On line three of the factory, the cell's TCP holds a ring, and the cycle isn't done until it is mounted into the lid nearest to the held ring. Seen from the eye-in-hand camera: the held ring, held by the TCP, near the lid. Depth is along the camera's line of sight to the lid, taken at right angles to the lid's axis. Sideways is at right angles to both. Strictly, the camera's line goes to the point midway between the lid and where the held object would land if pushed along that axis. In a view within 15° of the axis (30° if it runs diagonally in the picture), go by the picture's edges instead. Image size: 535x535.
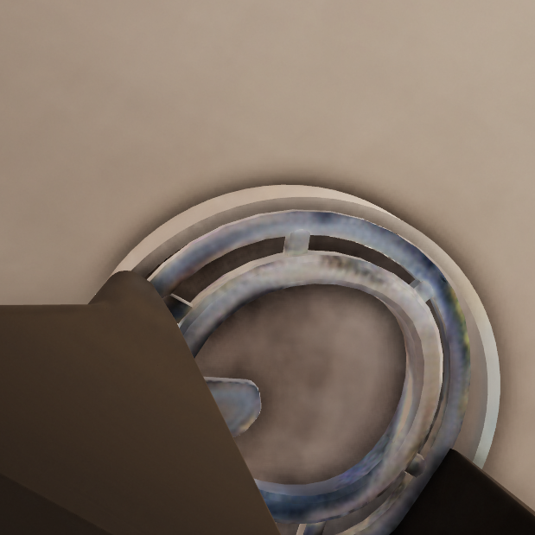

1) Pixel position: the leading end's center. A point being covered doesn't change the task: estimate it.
(292, 395)
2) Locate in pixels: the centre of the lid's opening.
(295, 411)
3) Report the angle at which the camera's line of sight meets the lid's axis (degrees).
25.1°
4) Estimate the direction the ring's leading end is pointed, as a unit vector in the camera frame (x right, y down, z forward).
[-0.33, -0.10, 0.94]
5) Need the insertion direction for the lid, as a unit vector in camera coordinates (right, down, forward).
[-0.27, -0.19, 0.94]
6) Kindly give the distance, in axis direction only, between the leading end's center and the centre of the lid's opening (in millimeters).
3.8 mm
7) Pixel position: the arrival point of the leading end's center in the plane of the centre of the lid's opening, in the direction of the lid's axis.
(286, 382)
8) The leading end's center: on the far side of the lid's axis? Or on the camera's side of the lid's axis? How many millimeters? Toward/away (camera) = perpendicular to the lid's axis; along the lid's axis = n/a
Camera's side, 3.6 mm
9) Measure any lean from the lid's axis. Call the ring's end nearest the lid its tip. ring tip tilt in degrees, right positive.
-5.4
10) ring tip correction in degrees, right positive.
5.4
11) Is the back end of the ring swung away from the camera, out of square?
No
